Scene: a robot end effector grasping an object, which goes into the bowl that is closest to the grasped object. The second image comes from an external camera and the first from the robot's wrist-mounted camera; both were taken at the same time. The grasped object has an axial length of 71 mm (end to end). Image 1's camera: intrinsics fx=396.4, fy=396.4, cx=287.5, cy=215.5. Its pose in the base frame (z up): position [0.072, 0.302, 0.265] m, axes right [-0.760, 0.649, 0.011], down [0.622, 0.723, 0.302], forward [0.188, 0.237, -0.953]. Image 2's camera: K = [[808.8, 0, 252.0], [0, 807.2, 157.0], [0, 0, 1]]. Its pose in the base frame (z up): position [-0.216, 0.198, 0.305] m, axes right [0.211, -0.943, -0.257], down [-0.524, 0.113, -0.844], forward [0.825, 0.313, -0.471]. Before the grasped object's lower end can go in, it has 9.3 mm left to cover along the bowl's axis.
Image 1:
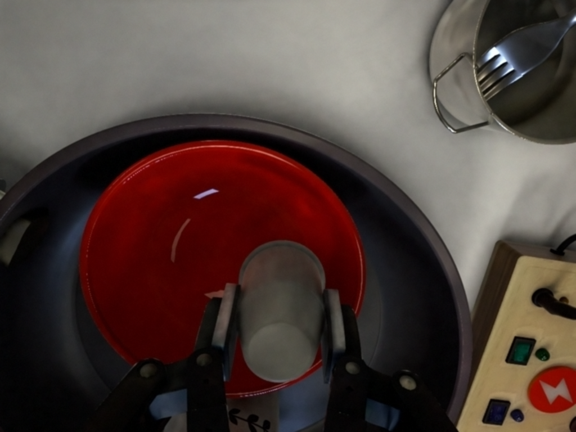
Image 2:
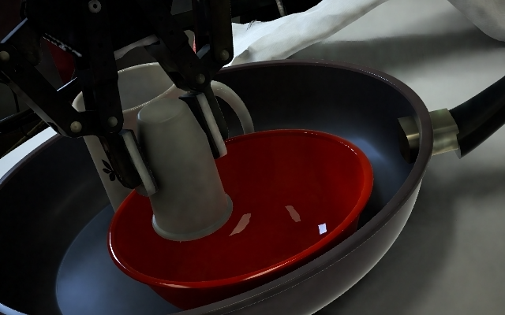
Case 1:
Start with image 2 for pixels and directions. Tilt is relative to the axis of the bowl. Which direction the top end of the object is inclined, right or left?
It is inclined to the right.
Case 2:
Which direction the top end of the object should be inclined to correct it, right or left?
It should be inclined to the left.
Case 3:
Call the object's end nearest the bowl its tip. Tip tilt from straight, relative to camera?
4° away from the camera.
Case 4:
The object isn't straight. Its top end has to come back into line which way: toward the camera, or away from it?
away
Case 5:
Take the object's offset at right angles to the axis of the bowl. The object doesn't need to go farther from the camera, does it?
Yes, it does.
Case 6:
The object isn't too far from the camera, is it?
No, it isn't.
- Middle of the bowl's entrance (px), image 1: (223, 283)
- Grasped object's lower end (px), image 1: (282, 280)
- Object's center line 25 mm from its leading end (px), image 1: (281, 300)
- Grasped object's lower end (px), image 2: (193, 216)
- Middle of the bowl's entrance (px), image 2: (237, 197)
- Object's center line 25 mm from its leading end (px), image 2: (182, 180)
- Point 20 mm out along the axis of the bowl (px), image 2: (228, 169)
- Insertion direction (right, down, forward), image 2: [0.26, 0.84, 0.47]
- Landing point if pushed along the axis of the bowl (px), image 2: (198, 229)
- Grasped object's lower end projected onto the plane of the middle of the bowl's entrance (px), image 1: (282, 272)
